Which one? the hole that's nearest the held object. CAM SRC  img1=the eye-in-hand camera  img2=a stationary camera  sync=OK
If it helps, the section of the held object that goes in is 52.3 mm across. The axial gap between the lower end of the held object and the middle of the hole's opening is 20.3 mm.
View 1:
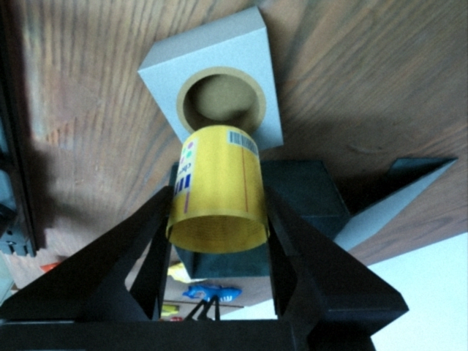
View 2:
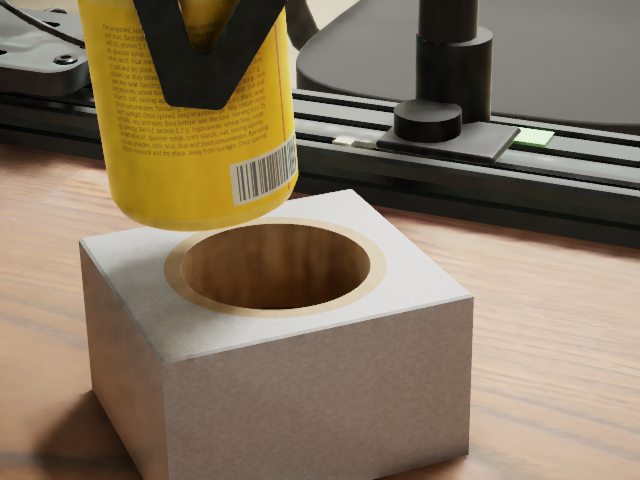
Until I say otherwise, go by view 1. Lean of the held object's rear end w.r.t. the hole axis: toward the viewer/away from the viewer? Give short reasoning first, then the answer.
Leading end at (220, 150)
50 mm back along its center line: (218, 214)
If it were straight, that would be at (219, 211)
The difference has a component of 3.3 px away from the viewer
At about 0.95 px/mm, that's 3.3 / 0.95 = 3.5 mm
Its rear end leans asin(3.5 / 50) = 4° that way, so its leading end points toward the viewer
Answer: Away
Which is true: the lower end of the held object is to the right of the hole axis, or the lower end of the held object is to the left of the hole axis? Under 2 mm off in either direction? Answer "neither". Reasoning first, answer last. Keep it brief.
Leading end at (220, 150), hole at (221, 111)
Gap along the axis ≈ 20.3 mm
Pushed straight in, it lands at (220, 132)
Its miss has a component of 0.9 px to the left
Scale that way ≈ 1.37 px/mm
Offset = 0.9 / 1.37 = 0.7 mm
Answer: neither
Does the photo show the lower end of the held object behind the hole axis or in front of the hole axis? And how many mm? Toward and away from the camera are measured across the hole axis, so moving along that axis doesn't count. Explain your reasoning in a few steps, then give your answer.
View 1: leading end at (220, 150), hole at (221, 111)
View 2: leading end at (206, 198), hole at (275, 264)
Let g be the gap along the axis, d the offset away from view 1's camera, and s the offset to the right in view 1
s ≈ -0.7 mm
In view 1 it looks 25.9 mm out along the axis: 0.53 g + 0.85 d = 25.9
In view 2 it looks 18.3 mm out along the axis: 0.9 g - 0.01 d - 0.44 s = 18.3
Solving: g = 20.2 mm, d = 17.9 mm
Answer: 17.9 mm behind
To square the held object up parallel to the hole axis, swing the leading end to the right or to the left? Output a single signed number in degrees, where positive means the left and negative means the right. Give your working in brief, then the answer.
Leading end at (220, 150)
50 mm back along its center line: (218, 214)
If it were straight, that would be at (219, 211)
The difference has a component of 1.1 px to the left
At about 1.81 px/mm, that's 1.1 / 1.81 = 0.6 mm
Its rear end leans asin(0.6 / 50) = 1° that way, so its leading end points to the right
Answer: 1
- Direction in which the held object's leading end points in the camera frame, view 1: [-0.02, -0.80, 0.61]
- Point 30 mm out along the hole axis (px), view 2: (272, 162)
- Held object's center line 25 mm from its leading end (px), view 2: (195, 110)
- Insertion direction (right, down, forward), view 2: [0.01, 0.90, 0.43]
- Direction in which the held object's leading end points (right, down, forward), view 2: [0.08, 0.90, 0.42]
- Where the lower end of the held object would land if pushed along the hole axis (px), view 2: (210, 265)
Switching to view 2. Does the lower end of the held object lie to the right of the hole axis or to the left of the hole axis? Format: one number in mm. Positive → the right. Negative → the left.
-17.9
